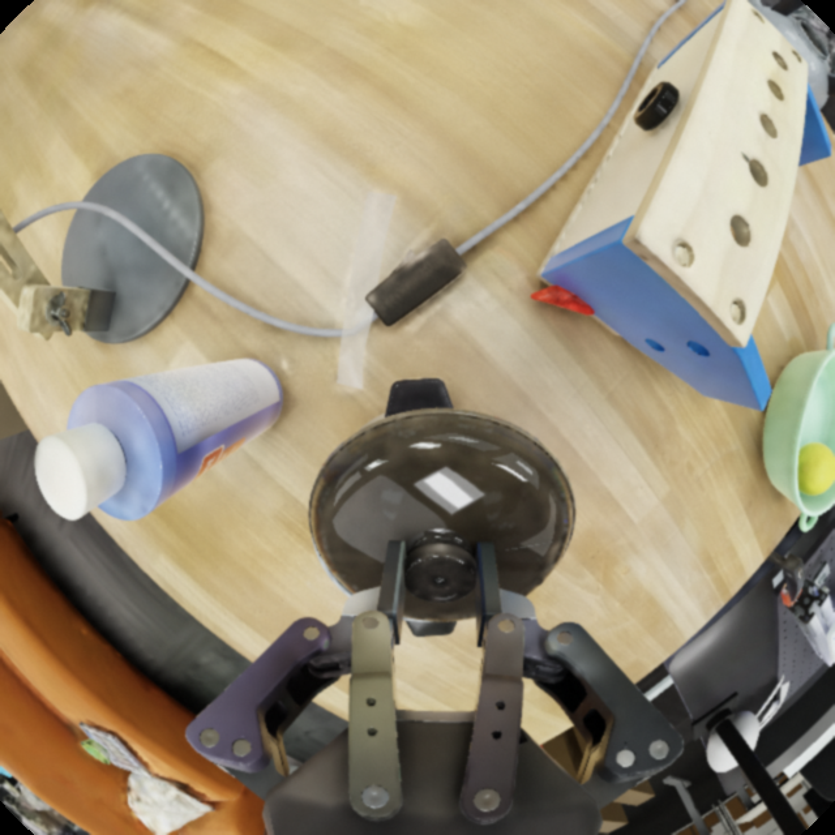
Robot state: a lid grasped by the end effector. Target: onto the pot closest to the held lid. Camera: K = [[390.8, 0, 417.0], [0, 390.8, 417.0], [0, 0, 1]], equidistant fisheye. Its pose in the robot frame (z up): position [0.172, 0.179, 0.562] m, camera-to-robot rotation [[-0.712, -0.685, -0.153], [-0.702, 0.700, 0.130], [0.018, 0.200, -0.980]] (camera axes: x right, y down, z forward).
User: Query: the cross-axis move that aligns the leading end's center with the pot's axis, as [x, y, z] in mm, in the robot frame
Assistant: [-4.8, 13.2, 0.0]
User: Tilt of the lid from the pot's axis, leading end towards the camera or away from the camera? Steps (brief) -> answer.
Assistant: If it were straight, the lid would be seen about 29° from end-on
It's seen about 41° from end-on
Its back end leans 41 - 29 = 12° away from the camera, so its leading end points towards the camera
=> towards
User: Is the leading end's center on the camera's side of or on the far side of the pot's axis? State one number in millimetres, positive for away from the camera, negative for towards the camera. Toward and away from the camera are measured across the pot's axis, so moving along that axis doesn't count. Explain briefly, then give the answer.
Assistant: Leading end at [442, 531], pot at [427, 534]
Gap along the axis ≈ 20.5 mm
Pushed straight on, it lands at [439, 512]
Its miss has a component of 20.2 px towards the camera
Scale that way ≈ 1.7 px/mm
Offset = 20.2 / 1.7 = 11.9 mm
=> -11.9
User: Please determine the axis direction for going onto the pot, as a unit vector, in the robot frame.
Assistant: [0.00, 0.00, -1.00]
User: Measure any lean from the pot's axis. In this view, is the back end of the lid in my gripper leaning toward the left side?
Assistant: Yes
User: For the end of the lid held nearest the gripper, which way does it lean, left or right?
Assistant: left
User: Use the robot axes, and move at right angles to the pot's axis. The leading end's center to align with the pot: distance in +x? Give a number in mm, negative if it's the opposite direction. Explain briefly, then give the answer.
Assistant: Move right ≈ -7.4 mm, along [-0.62, -0.78, 0.00]
Move away from the camera ≈ 11.9 mm, along [-0.78, 0.62, 0.00]
x: -7.4 × -0.62 + 11.9 × -0.78 = -4.7 mm
=> -4.7
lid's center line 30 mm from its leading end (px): [441, 578]
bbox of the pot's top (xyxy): [310, 418, 542, 622]
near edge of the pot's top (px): [412, 417]
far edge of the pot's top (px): [439, 622]
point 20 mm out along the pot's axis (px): [429, 553]
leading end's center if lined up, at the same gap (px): [429, 554]
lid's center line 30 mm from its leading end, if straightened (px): [447, 566]
